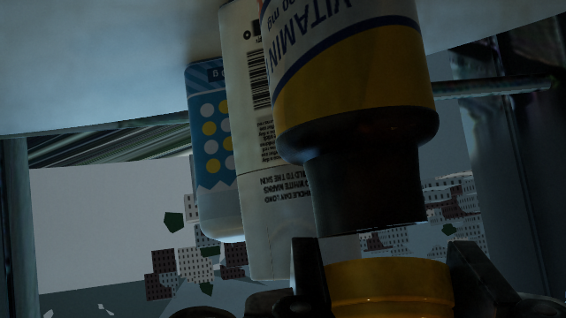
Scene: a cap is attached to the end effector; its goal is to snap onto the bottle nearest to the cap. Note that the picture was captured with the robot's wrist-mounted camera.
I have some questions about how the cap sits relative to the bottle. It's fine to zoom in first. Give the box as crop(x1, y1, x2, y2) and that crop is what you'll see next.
crop(290, 108, 500, 318)
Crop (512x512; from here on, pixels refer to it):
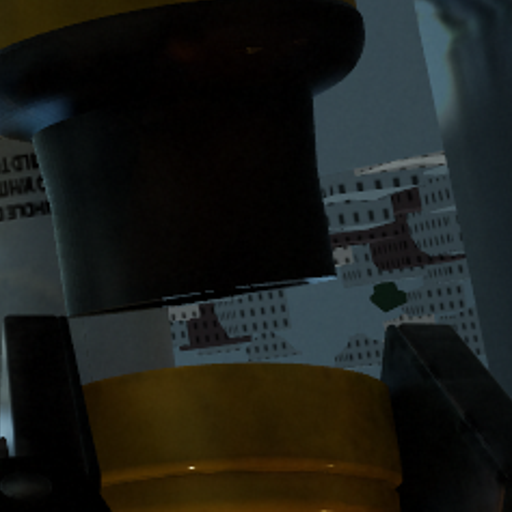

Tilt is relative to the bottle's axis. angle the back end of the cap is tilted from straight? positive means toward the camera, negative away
+15.1°

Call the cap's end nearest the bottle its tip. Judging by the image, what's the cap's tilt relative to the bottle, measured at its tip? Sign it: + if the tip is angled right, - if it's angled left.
3.9°

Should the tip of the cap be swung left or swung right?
It should be swung left.
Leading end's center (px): [213, 407]
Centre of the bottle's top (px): [200, 298]
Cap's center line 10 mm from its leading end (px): [221, 495]
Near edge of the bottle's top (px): [200, 294]
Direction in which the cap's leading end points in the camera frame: [-0.02, -0.91, 0.41]
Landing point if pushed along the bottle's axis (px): [196, 299]
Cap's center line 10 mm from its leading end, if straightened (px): [227, 495]
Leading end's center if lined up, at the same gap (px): [218, 406]
